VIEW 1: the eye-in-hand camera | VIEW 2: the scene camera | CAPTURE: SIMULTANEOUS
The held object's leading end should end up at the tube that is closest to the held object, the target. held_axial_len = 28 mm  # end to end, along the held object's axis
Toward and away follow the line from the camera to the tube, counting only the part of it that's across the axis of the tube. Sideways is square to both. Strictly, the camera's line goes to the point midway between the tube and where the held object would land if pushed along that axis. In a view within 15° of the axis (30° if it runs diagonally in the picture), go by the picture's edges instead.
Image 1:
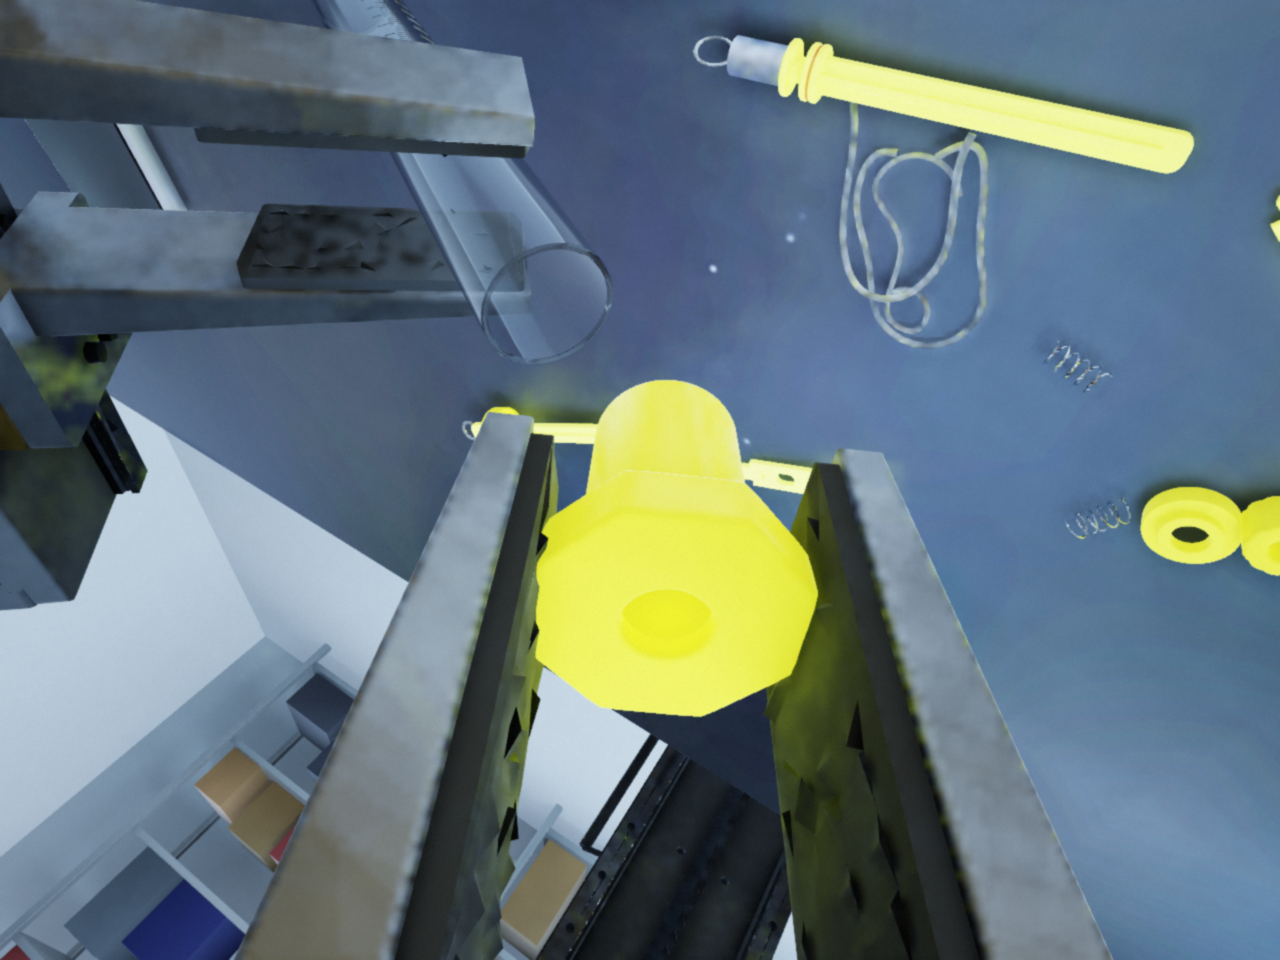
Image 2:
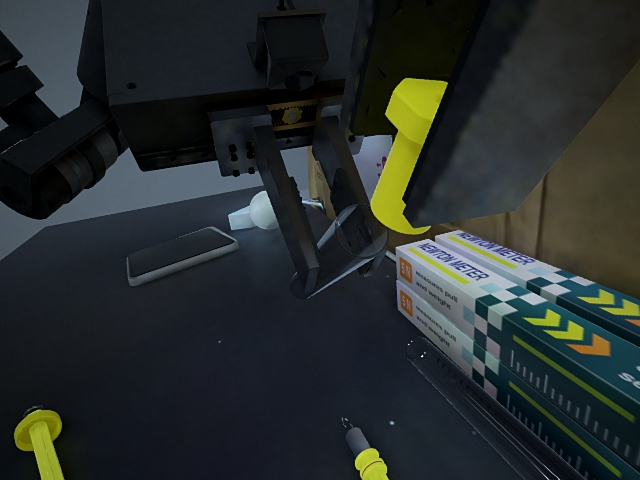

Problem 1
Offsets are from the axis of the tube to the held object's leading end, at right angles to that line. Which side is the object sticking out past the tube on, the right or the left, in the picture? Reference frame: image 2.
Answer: right
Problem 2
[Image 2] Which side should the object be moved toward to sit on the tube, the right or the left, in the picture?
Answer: left
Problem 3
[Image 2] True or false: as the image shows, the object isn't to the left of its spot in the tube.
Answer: True
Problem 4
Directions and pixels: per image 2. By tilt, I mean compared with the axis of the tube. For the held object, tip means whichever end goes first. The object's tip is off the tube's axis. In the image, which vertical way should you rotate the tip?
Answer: Up
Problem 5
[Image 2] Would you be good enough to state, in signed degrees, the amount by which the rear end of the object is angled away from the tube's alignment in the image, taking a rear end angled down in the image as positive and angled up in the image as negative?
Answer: -30°
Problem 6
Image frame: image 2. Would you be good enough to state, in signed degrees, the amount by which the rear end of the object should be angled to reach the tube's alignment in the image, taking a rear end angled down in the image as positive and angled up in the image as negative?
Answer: +30°
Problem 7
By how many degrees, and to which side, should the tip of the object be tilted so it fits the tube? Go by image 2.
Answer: 3° to the right
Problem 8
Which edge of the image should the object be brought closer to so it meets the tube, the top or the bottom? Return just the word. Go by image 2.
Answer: top
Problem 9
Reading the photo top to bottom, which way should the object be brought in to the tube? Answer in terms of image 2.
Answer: Toward the top
